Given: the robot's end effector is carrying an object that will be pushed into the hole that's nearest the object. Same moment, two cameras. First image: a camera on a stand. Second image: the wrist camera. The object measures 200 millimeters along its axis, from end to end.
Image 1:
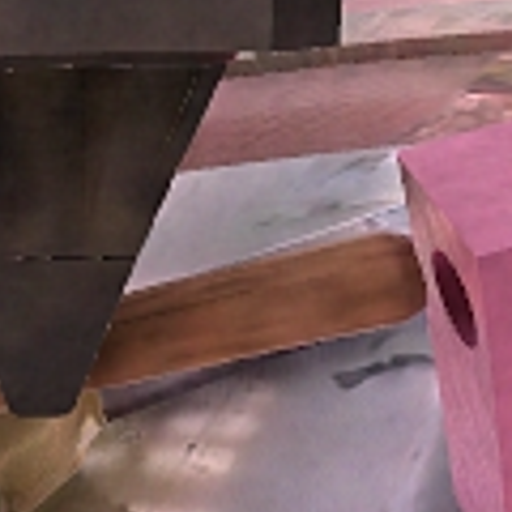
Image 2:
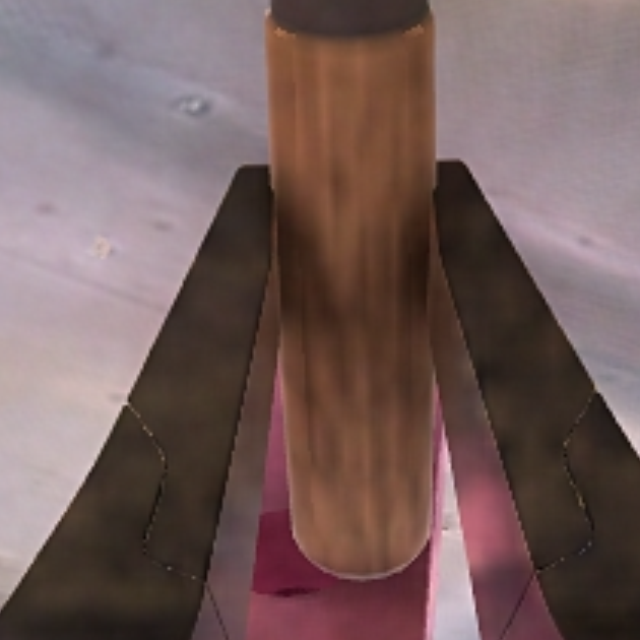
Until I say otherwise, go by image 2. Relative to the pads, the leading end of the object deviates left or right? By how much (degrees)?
1 deg right
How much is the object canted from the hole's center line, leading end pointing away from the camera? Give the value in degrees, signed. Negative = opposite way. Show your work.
If it were straight, the object would be seen about 36° from end-on
It's seen about 32° from end-on
Its tail end leans 36 - 32 = 4° toward the camera, so its leading end points away from the camera
So: 4
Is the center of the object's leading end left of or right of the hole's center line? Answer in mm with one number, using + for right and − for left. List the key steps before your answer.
Leading end at [362, 545], hole at [289, 551]
Gap along the axis ≈ 2.5 mm
Pushed straight in, it lands at [362, 554]
Its miss has a component of 73.0 px right
Scale that way ≈ 6.26 px/mm
Offset = 73.0 / 6.26 = 11.7 mm
So: 11.7
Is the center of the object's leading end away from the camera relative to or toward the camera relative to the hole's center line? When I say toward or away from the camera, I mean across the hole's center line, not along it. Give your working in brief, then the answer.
Image 2: leading end at [362, 545], hole at [289, 551]
Image 1: leading end at [418, 270], hole at [453, 298]
Let g be the gap along the axis, d the offset away from image 2's camera, and s the offset to the right in image 2
s ≈ 11.7 mm
In image 2 it looks -0.7 mm out along the axis: 0.59 g + 0.8 d - 0.04 s = -0.7
In image 1 it looks 4.5 mm out along the axis: 0.98 g + 0.09 d + 0.2 s = 4.5
Solving: g = 2.4 mm, d = -2.1 mm
So: Toward
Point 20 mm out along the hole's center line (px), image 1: [342, 332]
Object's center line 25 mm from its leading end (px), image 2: [359, 449]
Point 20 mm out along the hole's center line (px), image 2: [278, 470]
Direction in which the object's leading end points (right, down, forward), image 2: [0.02, 0.72, 0.70]
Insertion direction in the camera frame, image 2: [0.04, 0.77, 0.64]
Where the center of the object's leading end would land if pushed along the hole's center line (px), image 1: [431, 266]
